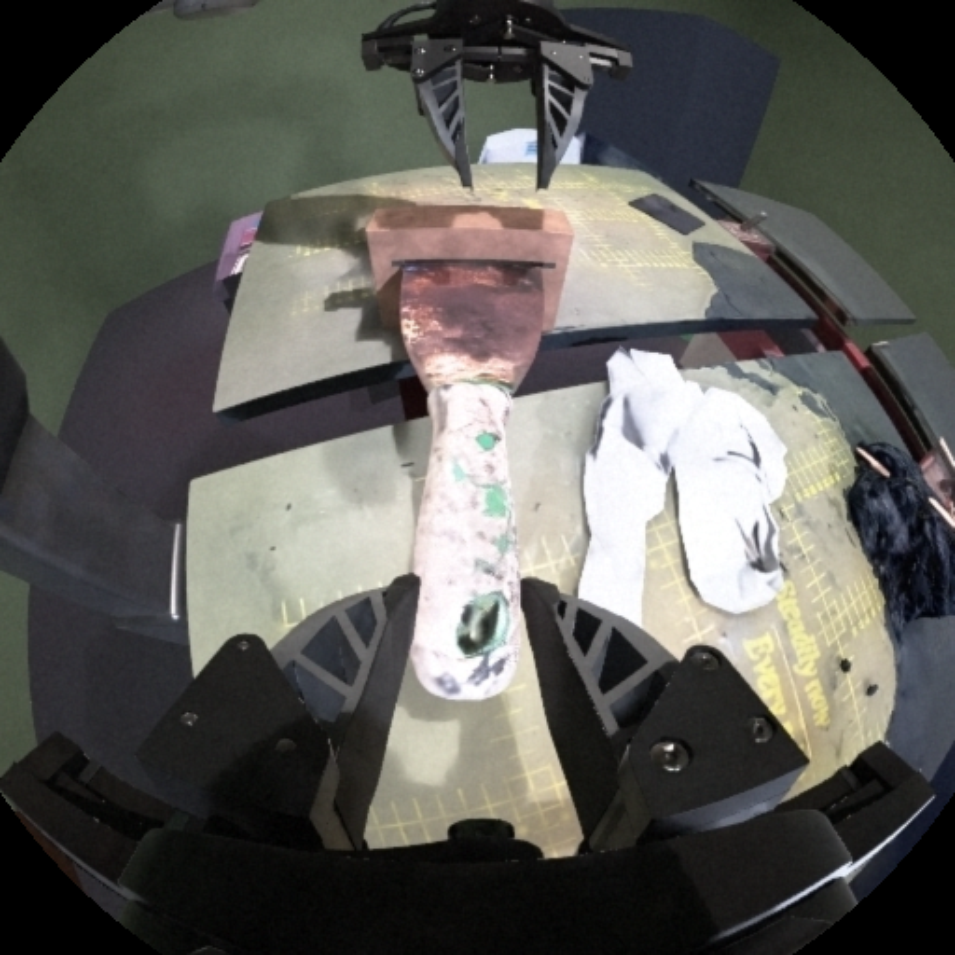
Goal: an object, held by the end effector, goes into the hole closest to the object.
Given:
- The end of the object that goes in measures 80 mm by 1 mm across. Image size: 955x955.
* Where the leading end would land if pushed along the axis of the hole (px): (473, 262)
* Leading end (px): (473, 264)
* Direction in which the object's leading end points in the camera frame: [0.00, -0.87, 0.49]
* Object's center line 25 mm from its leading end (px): (472, 286)
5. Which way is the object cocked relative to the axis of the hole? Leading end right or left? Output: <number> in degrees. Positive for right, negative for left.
1.1
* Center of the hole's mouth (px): (474, 261)
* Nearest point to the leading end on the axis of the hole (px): (474, 264)
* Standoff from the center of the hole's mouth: 2.7 mm
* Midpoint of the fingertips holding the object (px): (465, 599)
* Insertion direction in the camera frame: [-0.02, -0.88, 0.47]
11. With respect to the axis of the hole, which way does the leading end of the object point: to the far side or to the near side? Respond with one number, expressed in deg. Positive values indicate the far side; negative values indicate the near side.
1.3
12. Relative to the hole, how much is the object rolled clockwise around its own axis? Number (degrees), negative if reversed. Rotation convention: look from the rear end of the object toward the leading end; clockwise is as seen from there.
1.4
